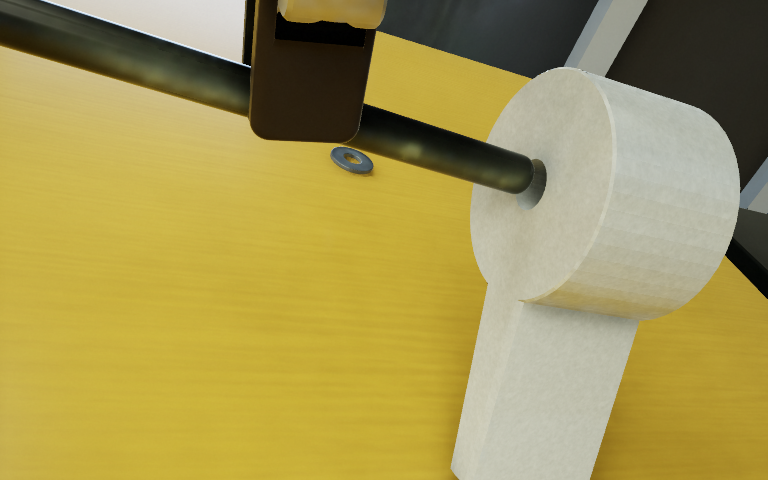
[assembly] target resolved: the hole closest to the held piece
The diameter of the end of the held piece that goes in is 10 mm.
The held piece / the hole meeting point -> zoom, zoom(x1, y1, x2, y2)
zoom(390, 50, 580, 240)
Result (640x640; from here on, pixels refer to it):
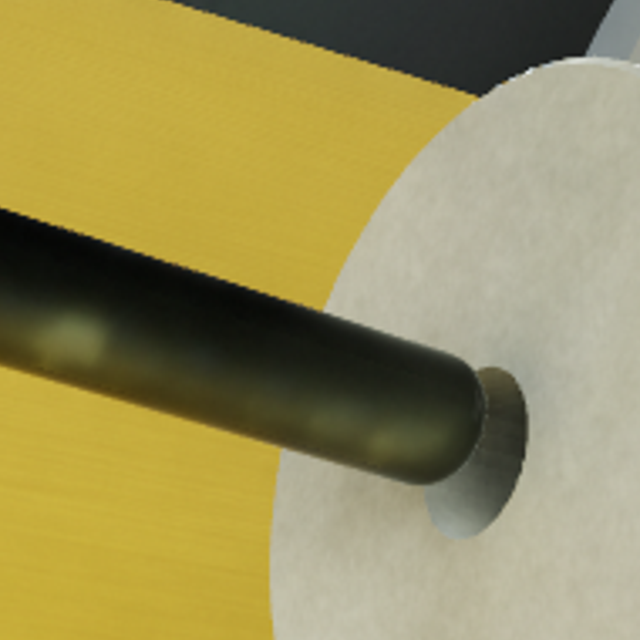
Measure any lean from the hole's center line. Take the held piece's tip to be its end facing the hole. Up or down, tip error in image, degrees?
Down 3°
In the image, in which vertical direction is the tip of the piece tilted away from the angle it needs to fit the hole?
Down
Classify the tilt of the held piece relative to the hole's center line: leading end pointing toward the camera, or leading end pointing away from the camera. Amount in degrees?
away, 3°
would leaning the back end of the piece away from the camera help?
yes
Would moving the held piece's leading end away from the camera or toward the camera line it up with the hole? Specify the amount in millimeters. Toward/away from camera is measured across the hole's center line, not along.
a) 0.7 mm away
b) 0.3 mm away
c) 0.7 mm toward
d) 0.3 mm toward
a
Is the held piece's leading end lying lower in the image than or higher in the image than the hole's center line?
higher
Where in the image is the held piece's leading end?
[459, 428]
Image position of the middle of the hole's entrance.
[473, 453]
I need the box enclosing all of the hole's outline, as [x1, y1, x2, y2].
[423, 367, 528, 539]
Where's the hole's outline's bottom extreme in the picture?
[451, 538]
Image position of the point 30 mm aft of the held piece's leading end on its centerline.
[109, 321]
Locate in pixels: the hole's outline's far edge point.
[427, 441]
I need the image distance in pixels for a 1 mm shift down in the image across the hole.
13.6
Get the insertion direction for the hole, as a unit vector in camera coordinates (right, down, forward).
[0.91, 0.16, 0.38]
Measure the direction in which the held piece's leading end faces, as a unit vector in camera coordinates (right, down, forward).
[0.88, 0.20, 0.43]
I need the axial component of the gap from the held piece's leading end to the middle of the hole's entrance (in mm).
2.2 mm
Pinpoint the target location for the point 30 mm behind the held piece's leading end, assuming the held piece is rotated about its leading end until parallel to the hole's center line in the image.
[94, 341]
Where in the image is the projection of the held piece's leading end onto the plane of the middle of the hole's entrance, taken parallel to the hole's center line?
[484, 434]
